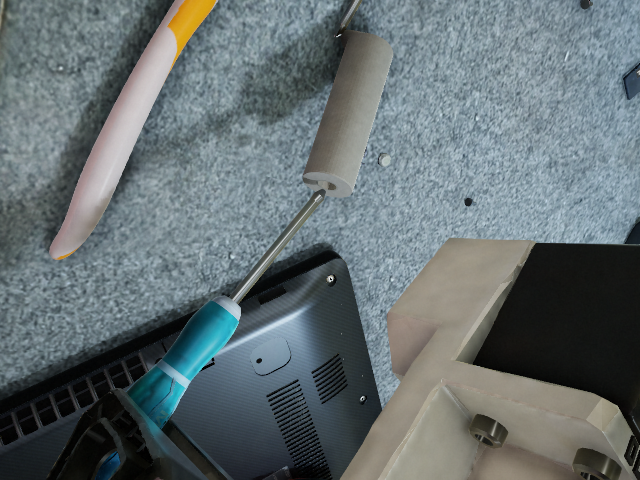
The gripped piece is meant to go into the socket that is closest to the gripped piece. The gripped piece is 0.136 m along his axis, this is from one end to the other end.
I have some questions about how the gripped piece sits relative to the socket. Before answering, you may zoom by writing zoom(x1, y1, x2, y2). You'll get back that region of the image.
zoom(250, 150, 370, 270)
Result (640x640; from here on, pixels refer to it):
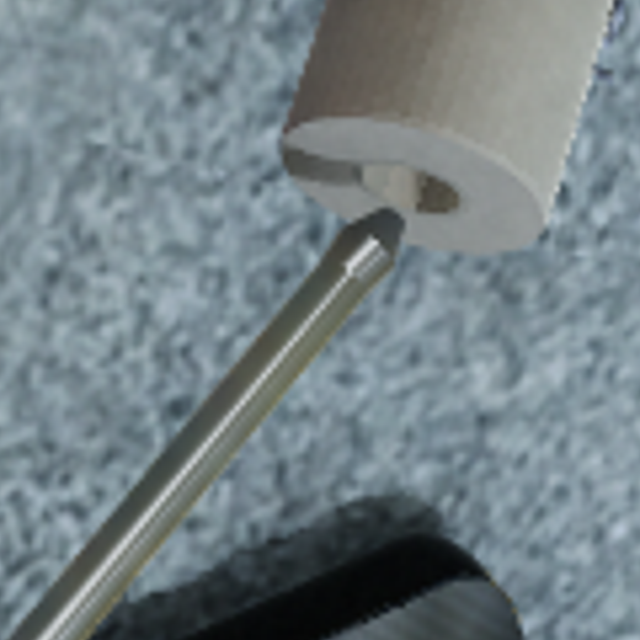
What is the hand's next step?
Swing the gripped piece's rear end 19 degrees to the right and 2 degrees away from the viewer, pivoting on its leading end. Then push it straight in.
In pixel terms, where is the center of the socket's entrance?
(411, 188)
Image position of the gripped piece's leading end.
(393, 215)
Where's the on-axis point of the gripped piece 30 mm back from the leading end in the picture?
(124, 556)
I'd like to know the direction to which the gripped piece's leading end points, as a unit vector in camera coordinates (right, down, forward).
[0.57, -0.75, 0.34]
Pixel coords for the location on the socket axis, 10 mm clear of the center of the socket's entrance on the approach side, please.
(369, 321)
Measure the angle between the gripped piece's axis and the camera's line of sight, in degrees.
66 degrees
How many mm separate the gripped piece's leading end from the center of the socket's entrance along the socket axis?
2.4 mm
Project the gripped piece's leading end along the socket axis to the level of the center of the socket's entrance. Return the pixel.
(403, 184)
